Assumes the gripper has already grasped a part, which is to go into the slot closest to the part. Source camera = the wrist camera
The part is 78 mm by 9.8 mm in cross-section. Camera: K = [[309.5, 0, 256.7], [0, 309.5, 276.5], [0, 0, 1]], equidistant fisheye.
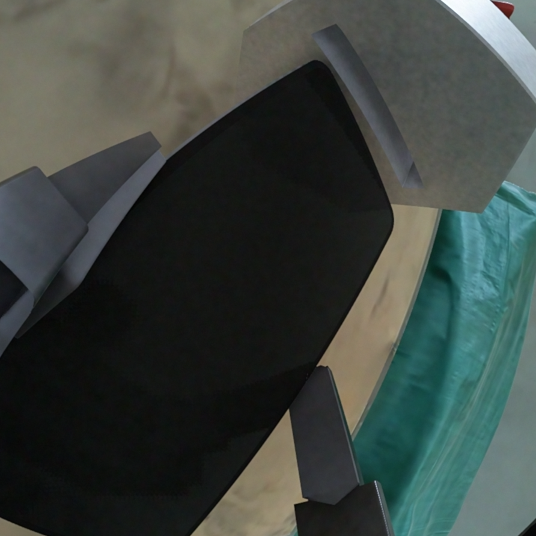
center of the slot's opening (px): [379, 117]
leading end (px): [357, 147]
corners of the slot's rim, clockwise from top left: [310, 34], [336, 23], [424, 188], [402, 187]
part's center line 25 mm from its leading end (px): [330, 180]
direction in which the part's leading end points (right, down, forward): [0.57, -0.73, 0.38]
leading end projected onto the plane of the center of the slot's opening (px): [365, 133]
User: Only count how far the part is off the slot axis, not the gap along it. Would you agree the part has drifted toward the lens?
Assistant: No
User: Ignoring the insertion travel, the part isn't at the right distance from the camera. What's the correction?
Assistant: Bring it closer to the camera.
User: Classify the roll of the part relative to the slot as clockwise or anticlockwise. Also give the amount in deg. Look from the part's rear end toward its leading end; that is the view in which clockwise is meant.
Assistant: 1.4° anticlockwise
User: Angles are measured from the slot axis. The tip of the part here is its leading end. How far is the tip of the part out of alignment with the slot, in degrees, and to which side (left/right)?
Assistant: 5.2 degrees, right
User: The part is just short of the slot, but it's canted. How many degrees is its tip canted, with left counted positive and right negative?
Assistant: -5.2°
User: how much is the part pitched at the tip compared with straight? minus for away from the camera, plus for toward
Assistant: -12.9°
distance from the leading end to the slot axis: 12.3 mm
